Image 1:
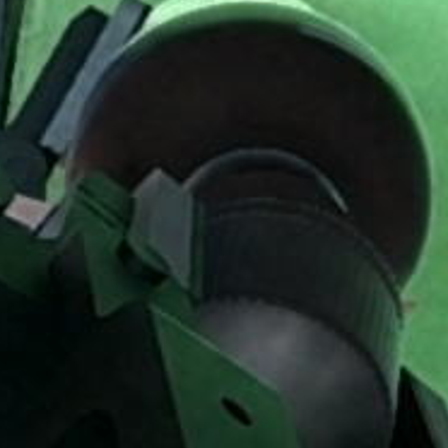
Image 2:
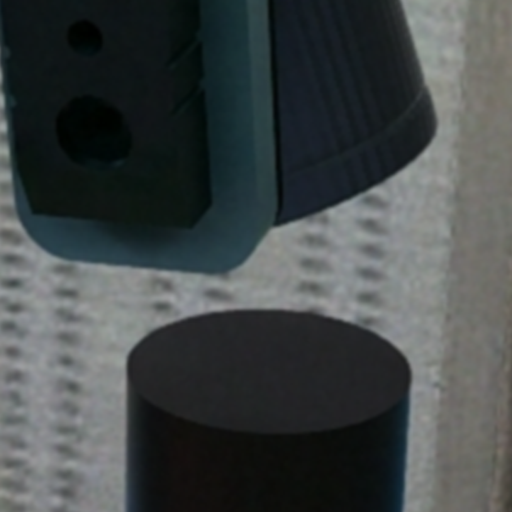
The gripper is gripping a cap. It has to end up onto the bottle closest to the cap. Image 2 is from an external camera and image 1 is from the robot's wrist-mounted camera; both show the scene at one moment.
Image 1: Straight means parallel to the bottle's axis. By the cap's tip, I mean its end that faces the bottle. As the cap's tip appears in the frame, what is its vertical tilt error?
Tip tilted up
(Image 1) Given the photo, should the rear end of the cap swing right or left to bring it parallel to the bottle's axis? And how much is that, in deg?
10° right
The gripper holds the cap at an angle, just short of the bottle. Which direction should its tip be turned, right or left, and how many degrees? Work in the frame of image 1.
Left, 10 degrees
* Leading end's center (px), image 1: (271, 313)
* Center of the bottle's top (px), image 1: (264, 271)
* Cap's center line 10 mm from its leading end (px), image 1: (261, 358)
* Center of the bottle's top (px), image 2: (269, 366)
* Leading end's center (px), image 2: (271, 176)
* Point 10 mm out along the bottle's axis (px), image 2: (274, 272)
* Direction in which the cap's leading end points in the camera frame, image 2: [0.28, 0.90, 0.33]
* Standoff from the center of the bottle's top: 20 mm
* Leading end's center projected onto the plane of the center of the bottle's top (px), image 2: (262, 365)
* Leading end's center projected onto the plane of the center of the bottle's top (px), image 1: (262, 275)
